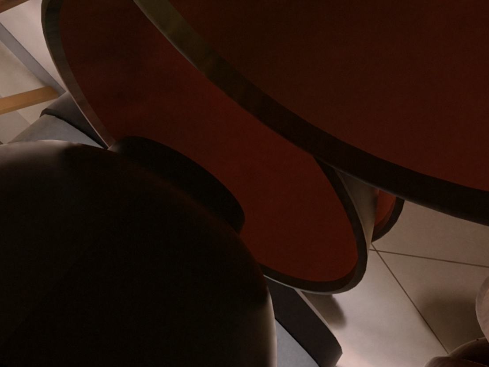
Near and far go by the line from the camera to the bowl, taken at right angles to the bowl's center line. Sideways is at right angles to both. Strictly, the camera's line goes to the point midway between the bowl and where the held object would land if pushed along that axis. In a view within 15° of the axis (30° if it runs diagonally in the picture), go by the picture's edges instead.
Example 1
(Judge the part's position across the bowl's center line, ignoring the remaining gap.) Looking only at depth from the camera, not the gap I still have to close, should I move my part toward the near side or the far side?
Toward the near side.
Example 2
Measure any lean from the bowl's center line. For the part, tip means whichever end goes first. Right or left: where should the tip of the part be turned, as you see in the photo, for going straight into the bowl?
right
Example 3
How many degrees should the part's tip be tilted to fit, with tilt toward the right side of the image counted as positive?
9°
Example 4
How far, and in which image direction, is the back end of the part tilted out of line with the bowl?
9° to the right
